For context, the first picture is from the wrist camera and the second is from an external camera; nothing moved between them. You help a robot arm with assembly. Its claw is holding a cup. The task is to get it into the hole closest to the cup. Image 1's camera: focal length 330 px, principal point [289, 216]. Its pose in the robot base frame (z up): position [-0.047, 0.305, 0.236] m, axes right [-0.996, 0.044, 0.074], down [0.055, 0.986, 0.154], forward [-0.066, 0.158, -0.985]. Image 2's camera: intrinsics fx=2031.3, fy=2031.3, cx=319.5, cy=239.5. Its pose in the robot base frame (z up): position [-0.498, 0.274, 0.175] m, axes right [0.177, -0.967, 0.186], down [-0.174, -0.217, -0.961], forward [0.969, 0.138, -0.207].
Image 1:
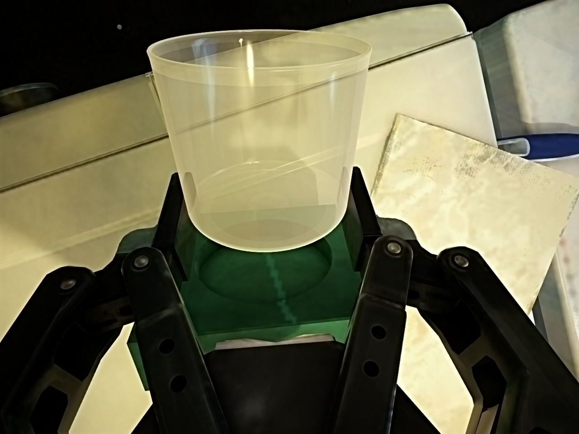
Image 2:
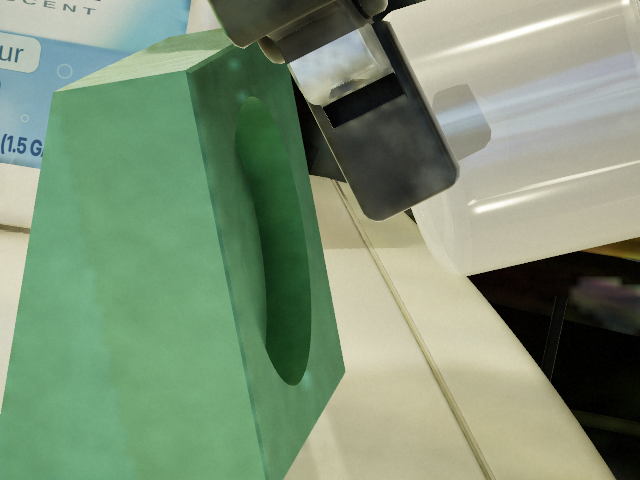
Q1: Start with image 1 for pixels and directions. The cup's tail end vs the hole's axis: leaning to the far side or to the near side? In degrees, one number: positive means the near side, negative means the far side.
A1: 6
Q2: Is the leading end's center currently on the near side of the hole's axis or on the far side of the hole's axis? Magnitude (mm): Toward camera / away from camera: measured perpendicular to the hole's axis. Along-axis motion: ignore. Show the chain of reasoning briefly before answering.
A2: Image 1: leading end at [268, 204], hole at [264, 253]
Image 2: leading end at [414, 147], hole at [274, 240]
Let g be the gap along the axis, d the offset away from image 1's camera, and s the offset to the right in image 1
s ≈ 3.1 mm
In image 1 it looks 19.4 mm out along the axis: 0.81 g + 0.59 d - 0.01 s = 19.4
In image 2 it looks -16.1 mm across the axis (down is positive): 0.99 d + 0.15 s = -16.1
Solving: g = 36.2 mm, d = -16.7 mm
Final answer: Near side, 16.7 mm
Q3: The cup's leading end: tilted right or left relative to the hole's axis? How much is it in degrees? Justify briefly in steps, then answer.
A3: Leading end at [268, 204]
50 mm back along its center line: [262, 71]
If it were straight, that would be at [261, 68]
The difference has a component of 1.0 px right
At about 3.15 px/mm, that's 1.0 / 3.15 = 0.3 mm
Its tail end leans asin(0.3 / 50) = 0° that way
Final answer: 0 degrees
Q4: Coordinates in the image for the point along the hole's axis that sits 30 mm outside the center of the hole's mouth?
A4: [260, 200]
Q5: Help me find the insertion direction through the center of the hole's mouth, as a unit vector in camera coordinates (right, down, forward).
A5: [0.01, 0.87, 0.50]
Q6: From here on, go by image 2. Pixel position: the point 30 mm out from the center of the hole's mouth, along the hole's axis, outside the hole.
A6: [401, 222]
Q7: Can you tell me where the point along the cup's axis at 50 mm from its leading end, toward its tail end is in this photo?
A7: [631, 89]
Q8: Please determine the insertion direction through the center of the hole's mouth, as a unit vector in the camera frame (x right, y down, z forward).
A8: [-0.97, 0.14, 0.20]
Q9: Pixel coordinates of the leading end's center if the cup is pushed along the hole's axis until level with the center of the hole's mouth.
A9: [259, 172]
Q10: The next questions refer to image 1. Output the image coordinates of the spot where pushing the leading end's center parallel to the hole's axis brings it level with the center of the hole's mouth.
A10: [272, 275]
